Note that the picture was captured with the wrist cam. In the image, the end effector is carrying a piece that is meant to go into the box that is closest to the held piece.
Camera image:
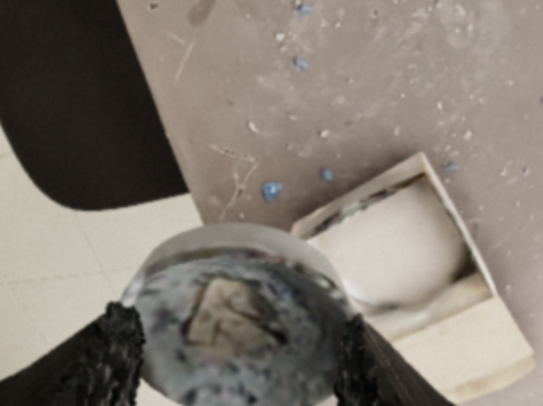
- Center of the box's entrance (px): (395, 276)
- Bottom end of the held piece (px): (239, 310)
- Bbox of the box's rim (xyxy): [286, 175, 495, 353]
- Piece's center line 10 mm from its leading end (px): (236, 340)
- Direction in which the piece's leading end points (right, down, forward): [0.04, -0.44, 0.90]
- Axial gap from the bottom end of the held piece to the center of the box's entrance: 0.045 m
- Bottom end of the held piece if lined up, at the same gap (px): (397, 382)
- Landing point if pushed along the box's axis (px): (275, 216)
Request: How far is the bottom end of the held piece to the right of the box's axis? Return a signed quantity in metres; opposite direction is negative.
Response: -0.040
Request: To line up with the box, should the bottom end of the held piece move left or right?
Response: Right
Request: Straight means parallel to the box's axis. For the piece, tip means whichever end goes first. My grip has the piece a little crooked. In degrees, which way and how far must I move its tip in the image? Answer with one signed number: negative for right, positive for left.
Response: -11°
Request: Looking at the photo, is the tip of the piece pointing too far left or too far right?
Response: It's pointing too far left.
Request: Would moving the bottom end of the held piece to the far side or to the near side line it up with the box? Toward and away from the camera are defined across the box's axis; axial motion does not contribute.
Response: Far side
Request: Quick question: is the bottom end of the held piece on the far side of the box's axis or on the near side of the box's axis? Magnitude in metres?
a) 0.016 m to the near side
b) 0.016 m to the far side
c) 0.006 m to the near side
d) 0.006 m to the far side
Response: a
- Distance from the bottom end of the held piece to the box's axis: 0.043 m
